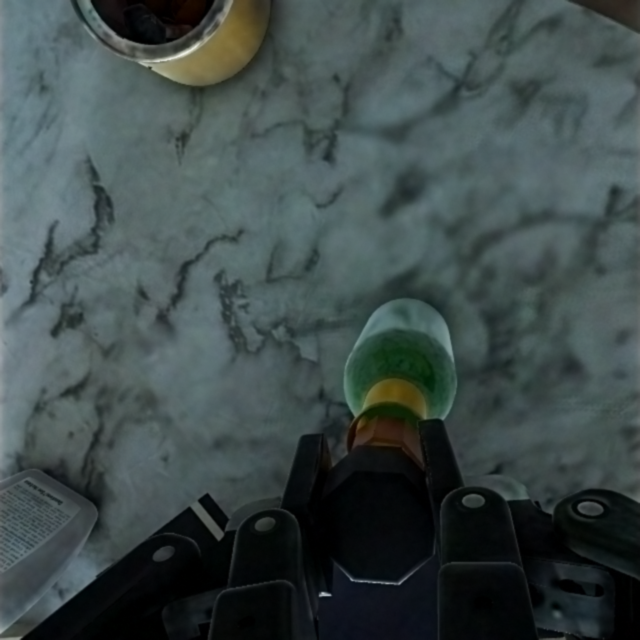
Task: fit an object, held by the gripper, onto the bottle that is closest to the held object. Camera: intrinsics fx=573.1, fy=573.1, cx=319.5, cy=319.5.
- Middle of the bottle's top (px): (384, 472)
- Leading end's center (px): (377, 491)
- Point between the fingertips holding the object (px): (374, 458)
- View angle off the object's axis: 22 degrees
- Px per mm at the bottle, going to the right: 3.6
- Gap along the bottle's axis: 17.8 mm
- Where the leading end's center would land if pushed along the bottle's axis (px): (382, 461)
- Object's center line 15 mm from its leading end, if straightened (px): (372, 522)
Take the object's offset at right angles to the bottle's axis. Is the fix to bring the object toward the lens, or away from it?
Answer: Away from the lens, 3.1 mm.
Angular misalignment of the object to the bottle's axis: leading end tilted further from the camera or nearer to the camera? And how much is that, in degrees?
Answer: 6 degrees further
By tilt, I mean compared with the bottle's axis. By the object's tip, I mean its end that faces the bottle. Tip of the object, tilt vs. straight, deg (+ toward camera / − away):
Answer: -6°
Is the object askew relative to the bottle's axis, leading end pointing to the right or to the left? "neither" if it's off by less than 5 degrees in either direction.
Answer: neither
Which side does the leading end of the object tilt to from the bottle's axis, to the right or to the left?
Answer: Left
